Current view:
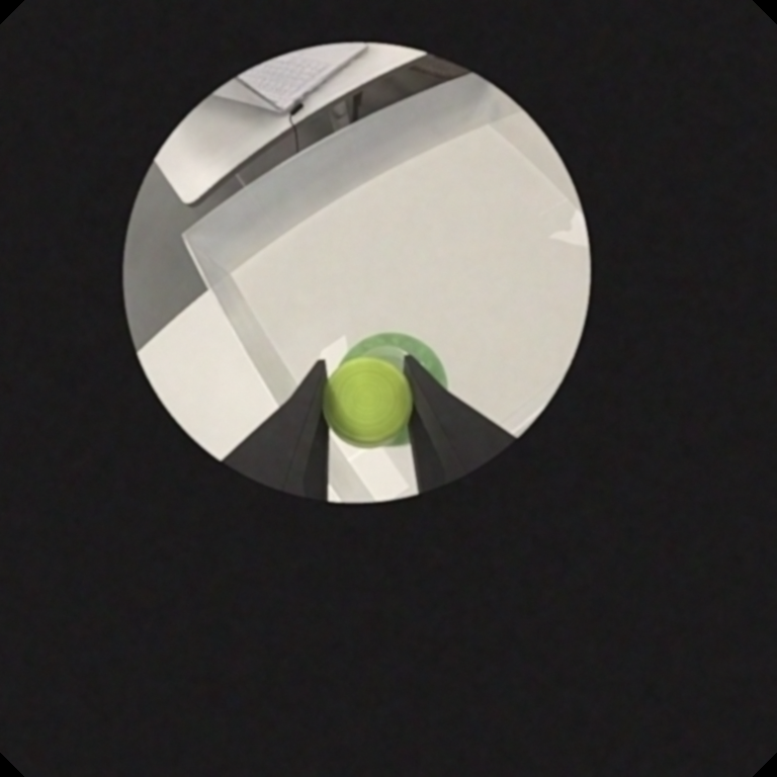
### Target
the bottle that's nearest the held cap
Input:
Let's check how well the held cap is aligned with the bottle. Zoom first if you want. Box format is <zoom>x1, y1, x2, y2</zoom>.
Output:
<zoom>300, 290, 510, 500</zoom>
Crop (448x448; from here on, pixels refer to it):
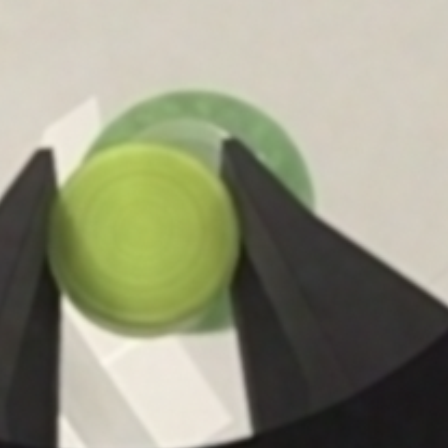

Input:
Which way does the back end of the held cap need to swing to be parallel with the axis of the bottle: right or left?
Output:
left

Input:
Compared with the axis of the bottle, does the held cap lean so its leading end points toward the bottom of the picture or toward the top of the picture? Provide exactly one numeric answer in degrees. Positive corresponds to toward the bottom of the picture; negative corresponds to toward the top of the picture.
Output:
10

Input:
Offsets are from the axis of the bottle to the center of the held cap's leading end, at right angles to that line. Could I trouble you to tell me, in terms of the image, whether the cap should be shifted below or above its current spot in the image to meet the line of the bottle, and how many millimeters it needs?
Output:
Above, 14 mm

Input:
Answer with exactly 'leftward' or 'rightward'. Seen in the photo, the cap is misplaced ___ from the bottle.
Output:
leftward
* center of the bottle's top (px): [178, 184]
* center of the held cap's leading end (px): [143, 248]
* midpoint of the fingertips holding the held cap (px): [138, 168]
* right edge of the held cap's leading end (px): [235, 250]
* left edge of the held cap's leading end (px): [52, 246]
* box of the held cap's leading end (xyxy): [52, 162, 235, 340]
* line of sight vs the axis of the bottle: 10 degrees
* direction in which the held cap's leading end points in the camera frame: [-0.04, 0.29, 0.96]

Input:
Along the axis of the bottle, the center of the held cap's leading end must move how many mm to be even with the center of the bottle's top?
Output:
Hard to tell from nearly end-on: probably 7 to 23 mm. A look from the side would help.
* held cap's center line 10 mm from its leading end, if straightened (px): [135, 244]
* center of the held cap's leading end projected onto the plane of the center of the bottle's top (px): [156, 255]
